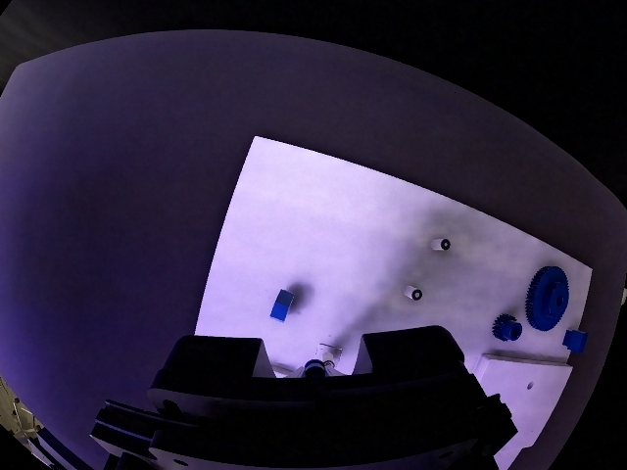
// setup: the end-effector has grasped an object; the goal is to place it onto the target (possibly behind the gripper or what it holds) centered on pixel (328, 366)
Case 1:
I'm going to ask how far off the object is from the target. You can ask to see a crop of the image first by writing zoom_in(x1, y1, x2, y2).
zoom_in(260, 330, 360, 430)
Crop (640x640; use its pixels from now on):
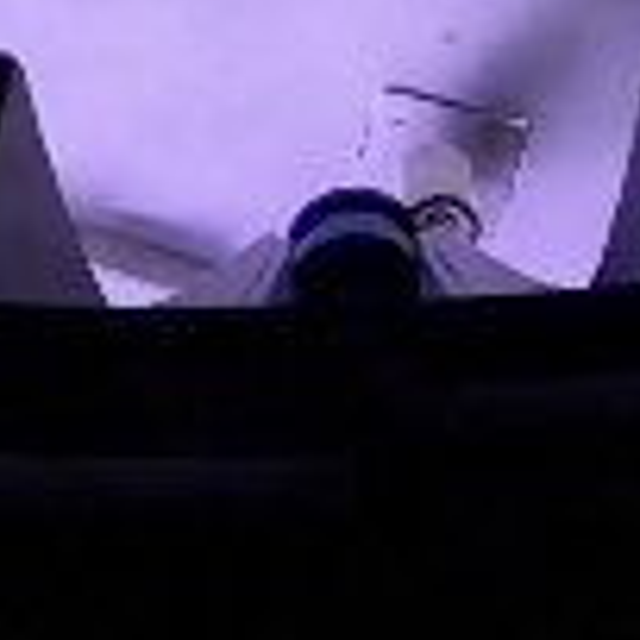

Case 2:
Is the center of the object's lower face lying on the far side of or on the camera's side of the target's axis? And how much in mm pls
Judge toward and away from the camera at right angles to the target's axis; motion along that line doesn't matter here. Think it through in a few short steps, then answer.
Leading end at x=356, y=251, target at x=441, y=231
Gap along the axis ≈ 7.0 mm
Pushed straight on, it lands at x=356, y=222
Its miss has a component of 13.9 px towards the camera
Scale that way ≈ 8.26 px/mm
Offset = 13.9 / 8.26 = 1.7 mm
Final answer: 1.7 mm to the camera's side

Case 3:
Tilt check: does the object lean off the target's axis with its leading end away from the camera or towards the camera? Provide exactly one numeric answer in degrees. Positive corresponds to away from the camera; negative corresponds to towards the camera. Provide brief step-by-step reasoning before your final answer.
If it were straight, the object would be seen about 27° from end-on
It's seen about 19° from end-on
Its back end leans 27 - 19 = 8° towards the camera, so its leading end points away from the camera
Final answer: 8

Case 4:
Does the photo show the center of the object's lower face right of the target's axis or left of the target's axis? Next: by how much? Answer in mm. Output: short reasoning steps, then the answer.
Leading end at x=356, y=251, target at x=441, y=231
Gap along the axis ≈ 7.0 mm
Pushed straight on, it lands at x=356, y=222
Its miss has a component of 84.6 px left
Scale that way ≈ 9.56 px/mm
Offset = 84.6 / 9.56 = 8.8 mm
Final answer: 8.8 mm left

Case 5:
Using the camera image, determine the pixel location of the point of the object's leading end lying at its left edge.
x=283, y=255

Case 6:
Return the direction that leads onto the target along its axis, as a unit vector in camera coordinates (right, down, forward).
[0.01, 0.05, 1.00]

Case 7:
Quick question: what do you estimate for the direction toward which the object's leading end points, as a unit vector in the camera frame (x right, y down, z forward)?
[-0.02, 0.18, 0.98]
